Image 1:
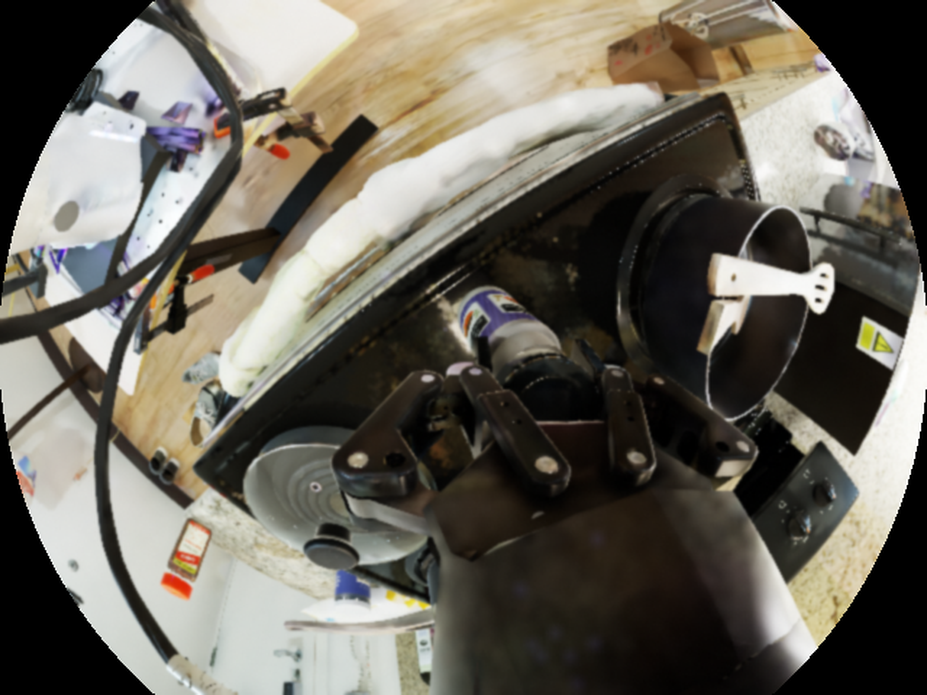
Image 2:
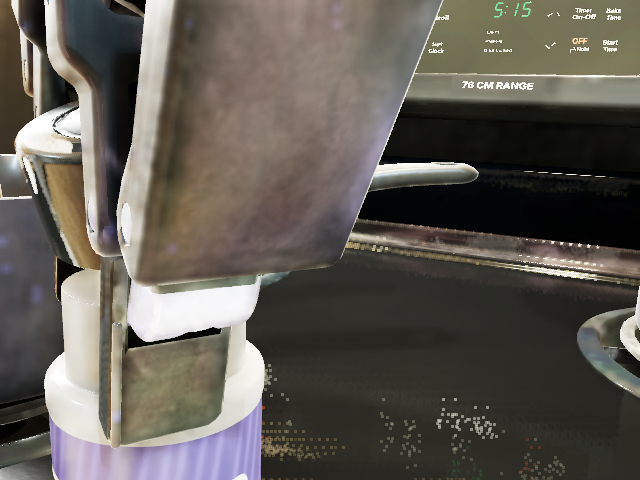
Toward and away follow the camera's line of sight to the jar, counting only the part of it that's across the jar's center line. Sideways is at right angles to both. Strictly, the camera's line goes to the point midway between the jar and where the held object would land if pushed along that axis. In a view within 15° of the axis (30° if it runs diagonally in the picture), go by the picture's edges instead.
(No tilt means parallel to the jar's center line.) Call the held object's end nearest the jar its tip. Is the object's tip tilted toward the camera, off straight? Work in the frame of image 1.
No.
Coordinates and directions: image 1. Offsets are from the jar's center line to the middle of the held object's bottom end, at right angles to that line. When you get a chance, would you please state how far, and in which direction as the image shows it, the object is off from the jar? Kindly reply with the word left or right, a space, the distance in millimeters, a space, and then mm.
left 4.0 mm
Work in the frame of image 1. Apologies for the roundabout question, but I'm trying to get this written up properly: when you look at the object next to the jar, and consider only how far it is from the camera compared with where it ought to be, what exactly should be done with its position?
Move it farther from the camera
